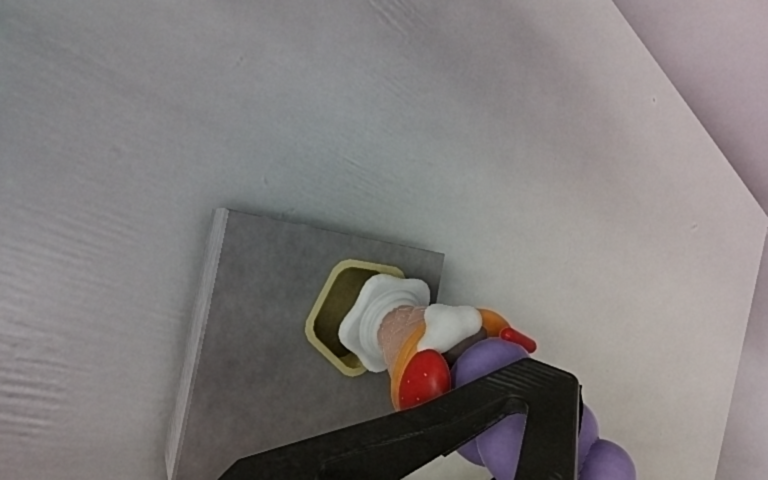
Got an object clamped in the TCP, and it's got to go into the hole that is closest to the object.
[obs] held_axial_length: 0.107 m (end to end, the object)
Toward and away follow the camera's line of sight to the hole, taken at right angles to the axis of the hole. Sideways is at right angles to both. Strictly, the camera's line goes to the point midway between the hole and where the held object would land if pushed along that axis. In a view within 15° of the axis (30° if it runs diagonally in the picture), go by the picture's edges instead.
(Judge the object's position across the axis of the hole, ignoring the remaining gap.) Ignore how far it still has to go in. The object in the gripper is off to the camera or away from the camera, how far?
Away from the camera, 6.4 mm.
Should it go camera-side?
Yes.
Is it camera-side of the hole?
No.
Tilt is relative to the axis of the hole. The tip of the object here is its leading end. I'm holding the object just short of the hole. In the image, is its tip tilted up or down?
Up
